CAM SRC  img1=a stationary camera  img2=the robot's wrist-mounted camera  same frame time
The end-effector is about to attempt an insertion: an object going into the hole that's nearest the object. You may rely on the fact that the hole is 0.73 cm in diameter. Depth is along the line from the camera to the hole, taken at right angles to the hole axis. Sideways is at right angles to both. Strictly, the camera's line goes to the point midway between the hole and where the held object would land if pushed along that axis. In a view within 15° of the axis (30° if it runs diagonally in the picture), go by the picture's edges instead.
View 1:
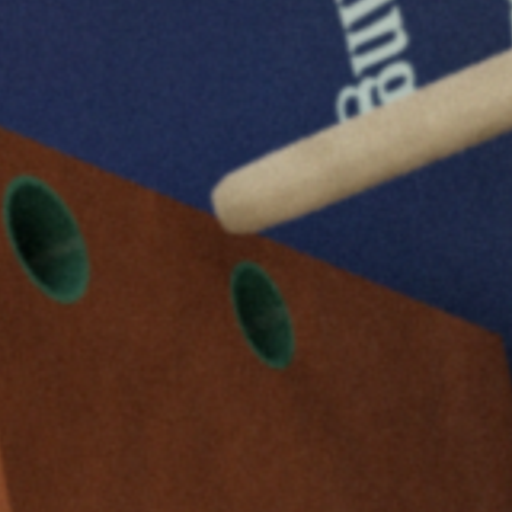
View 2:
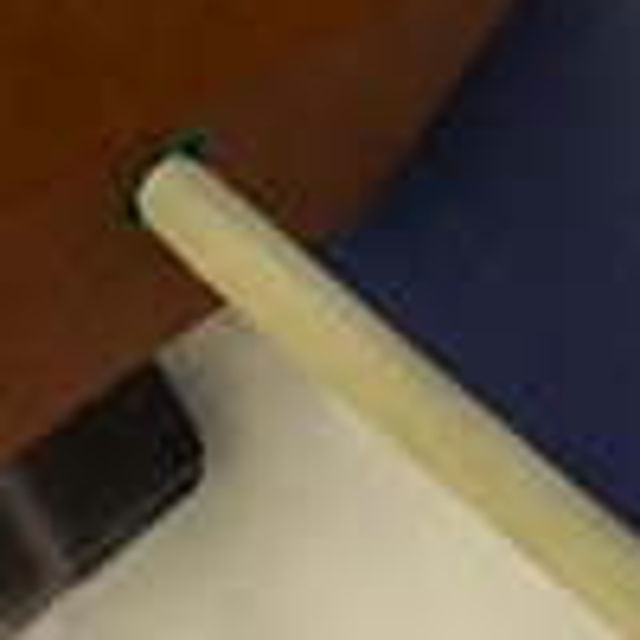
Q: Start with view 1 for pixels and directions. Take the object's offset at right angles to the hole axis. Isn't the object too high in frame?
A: Yes

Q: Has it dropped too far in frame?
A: No

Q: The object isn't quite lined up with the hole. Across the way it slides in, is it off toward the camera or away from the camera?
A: toward

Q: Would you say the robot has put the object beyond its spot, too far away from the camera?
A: No

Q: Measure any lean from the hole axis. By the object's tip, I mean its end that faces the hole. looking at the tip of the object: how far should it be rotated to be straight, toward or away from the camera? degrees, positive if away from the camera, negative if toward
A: +4°

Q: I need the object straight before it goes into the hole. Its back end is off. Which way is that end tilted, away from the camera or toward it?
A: Away from the camera.

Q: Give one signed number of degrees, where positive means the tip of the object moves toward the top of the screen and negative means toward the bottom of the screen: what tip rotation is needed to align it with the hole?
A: -2

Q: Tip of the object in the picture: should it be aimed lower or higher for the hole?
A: lower

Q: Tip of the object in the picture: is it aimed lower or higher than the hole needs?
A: higher
